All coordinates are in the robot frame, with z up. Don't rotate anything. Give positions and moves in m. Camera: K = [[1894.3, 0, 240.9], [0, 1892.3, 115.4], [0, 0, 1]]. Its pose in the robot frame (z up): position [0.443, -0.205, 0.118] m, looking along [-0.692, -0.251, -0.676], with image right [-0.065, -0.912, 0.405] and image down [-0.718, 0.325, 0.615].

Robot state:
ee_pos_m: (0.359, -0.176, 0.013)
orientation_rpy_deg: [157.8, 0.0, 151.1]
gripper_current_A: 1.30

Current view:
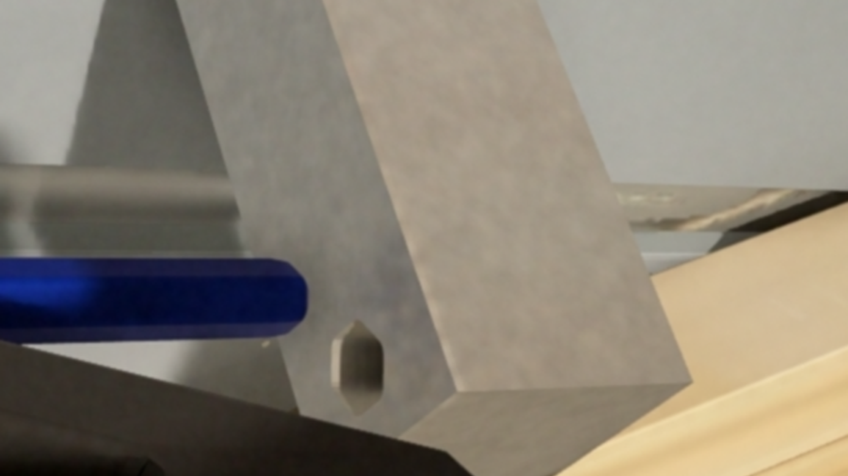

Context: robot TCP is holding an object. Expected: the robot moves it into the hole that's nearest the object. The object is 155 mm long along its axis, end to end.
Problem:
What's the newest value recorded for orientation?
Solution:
[157.8, 0.0, 151.1]
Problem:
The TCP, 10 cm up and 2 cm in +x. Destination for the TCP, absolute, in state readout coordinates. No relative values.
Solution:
(0.379, -0.176, 0.113)
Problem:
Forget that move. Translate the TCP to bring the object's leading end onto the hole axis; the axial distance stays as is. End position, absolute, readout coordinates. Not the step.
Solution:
(0.356, -0.174, 0.018)
